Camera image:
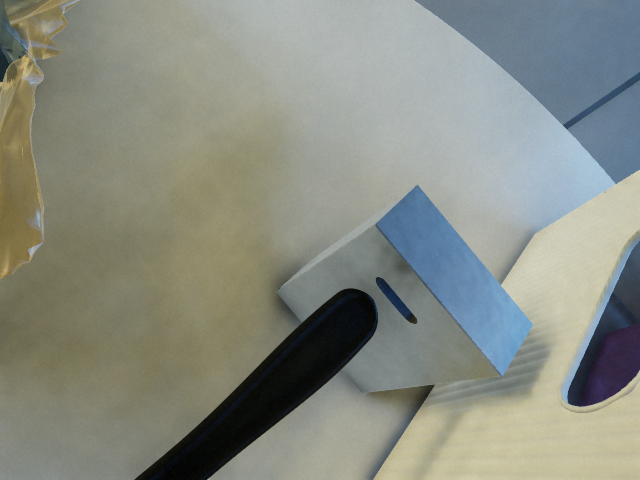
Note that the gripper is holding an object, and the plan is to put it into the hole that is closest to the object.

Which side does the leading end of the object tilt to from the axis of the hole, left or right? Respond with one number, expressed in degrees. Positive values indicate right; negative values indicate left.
4
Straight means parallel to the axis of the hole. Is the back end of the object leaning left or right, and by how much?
Left, 4°
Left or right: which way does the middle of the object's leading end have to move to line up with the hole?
right
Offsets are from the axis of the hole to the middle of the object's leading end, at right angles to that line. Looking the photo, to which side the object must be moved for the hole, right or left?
Right
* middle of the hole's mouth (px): (395,300)
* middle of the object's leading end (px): (370,299)
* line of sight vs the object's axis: 58°
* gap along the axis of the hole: 7.1 mm
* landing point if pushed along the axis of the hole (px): (382,287)
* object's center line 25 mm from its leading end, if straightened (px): (326,347)
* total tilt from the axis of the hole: 4°
